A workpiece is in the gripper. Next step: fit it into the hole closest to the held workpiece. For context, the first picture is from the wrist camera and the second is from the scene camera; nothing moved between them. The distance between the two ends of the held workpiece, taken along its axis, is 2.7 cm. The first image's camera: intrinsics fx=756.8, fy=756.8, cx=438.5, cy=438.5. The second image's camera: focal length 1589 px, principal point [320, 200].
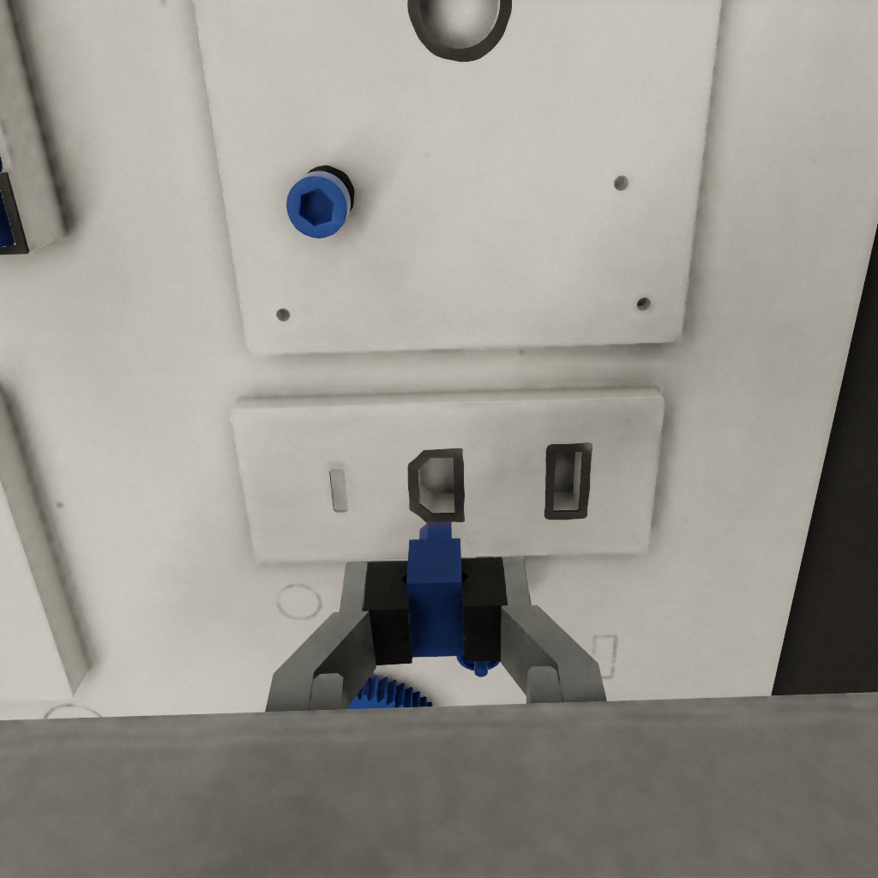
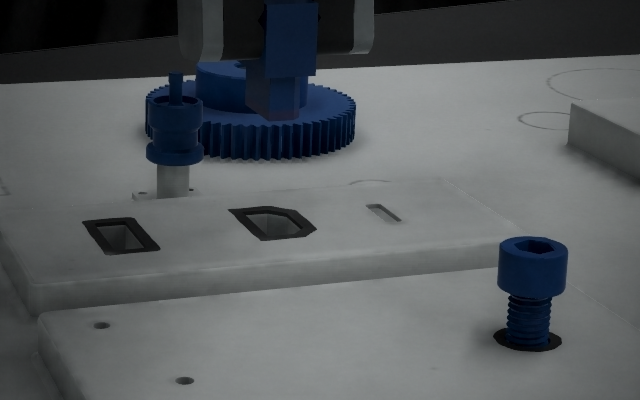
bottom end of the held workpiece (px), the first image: [436, 549]
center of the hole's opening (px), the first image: [436, 486]
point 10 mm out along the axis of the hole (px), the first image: [436, 505]
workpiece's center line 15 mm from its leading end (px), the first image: [436, 587]
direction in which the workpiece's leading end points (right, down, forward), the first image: [0.00, -0.46, 0.89]
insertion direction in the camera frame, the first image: [0.00, -0.45, 0.89]
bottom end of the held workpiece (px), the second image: [273, 112]
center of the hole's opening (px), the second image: [274, 222]
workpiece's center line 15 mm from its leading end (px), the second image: [274, 47]
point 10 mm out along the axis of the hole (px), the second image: [276, 180]
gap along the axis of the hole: 2.54 cm
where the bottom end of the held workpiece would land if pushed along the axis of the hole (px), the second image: [270, 217]
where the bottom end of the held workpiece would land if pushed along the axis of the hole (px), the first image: [436, 497]
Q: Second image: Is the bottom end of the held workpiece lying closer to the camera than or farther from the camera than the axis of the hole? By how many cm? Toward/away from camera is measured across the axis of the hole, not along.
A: 0.33 cm farther
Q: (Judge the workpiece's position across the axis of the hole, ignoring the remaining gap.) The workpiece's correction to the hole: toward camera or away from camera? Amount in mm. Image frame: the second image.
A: Toward camera, 3.3 mm.
